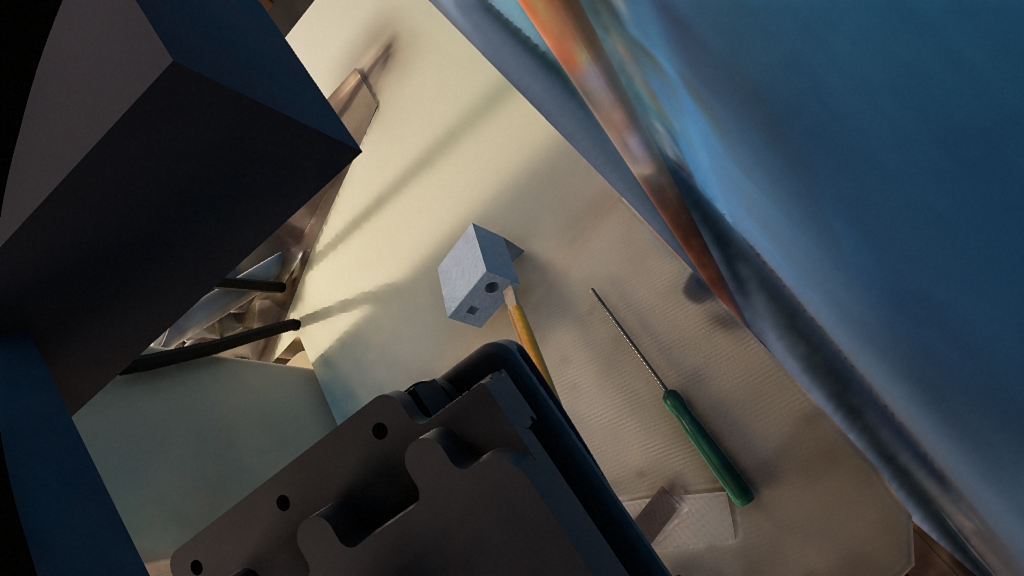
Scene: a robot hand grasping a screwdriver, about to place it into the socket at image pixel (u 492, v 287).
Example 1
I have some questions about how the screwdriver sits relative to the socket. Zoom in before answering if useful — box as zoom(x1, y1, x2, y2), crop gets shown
zoom(450, 250, 550, 350)
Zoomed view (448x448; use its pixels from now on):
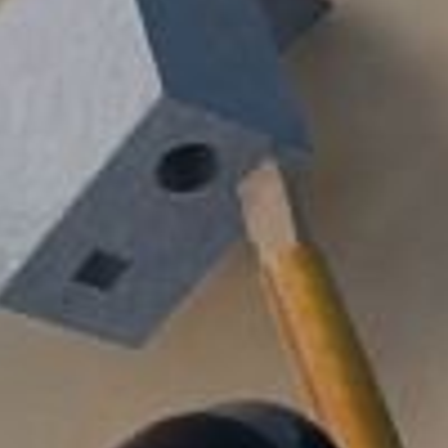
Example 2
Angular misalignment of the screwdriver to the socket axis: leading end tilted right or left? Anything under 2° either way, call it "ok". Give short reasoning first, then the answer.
Leading end at [257, 171]
30 mm back along its center line: [341, 366]
If it were straight, that would be at [324, 373]
The difference has a component of 18.7 px right
At about 9.97 px/mm, that's 18.7 / 9.97 = 1.9 mm
Its rear end leans asin(1.9 / 30) = 4° that way, so its leading end points left
Final answer: Left
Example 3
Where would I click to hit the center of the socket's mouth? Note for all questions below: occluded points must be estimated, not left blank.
[188, 167]
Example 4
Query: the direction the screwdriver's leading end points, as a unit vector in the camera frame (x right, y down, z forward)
[-0.29, -0.65, 0.70]
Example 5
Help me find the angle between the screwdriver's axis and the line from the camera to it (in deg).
45
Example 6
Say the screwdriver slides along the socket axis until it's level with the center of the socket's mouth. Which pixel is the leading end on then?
[252, 158]
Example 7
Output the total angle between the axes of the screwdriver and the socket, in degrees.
4
